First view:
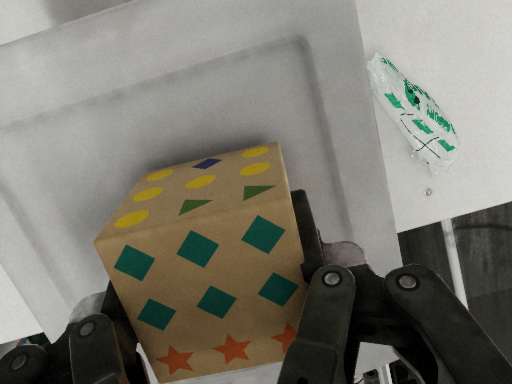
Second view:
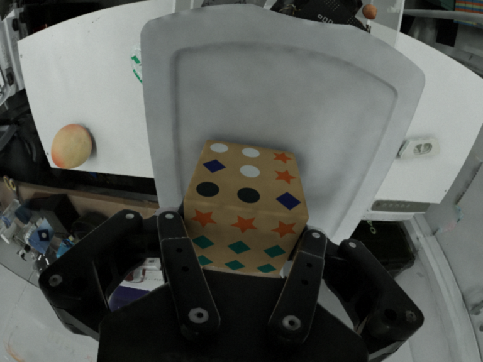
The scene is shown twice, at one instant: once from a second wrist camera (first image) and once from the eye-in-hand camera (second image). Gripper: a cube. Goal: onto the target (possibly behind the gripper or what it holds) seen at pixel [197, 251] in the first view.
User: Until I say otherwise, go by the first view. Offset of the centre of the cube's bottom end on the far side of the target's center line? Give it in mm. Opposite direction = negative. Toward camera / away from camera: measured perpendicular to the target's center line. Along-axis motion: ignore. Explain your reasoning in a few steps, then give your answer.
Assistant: The first view: leading end at (228, 217), target at (197, 251)
The second view: leading end at (244, 179), target at (275, 164)
Let g be the gap along the axis, d the offset away from the first view's camera, and s the offset to the right in the first view
s ≈ 10.8 mm
In the first view it looks -17.3 mm out along the axis: 0.53 g + 0.84 d - 0.05 s = -17.3
In the second view it looks 8.3 mm out along the axis: 0.56 g - 0.6 d - 0.58 s = 8.3
Solving: g = 2.8 mm, d = -21.7 mm
So: -21.7
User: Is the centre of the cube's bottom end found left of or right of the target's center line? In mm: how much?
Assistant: Right, 10.8 mm
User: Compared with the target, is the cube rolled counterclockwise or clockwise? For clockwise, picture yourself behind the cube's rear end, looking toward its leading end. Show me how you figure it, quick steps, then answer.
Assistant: Across its leading end, its midline runs from (166, 231) to (293, 202)
Matched to the target, that would run from (167, 233) to (292, 200)
So it's rolled about 2° clockwise
So: Clockwise
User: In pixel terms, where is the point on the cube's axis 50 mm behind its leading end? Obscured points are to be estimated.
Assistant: (218, 286)
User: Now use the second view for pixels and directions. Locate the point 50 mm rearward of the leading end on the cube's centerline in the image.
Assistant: (240, 235)
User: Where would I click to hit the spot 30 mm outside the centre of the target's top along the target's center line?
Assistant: (278, 193)
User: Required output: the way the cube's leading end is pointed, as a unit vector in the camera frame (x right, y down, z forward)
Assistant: [0.06, -0.62, 0.78]
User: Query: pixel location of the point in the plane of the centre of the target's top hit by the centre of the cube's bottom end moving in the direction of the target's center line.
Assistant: (244, 177)
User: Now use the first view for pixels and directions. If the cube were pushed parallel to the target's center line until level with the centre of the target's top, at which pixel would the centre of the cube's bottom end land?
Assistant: (228, 214)
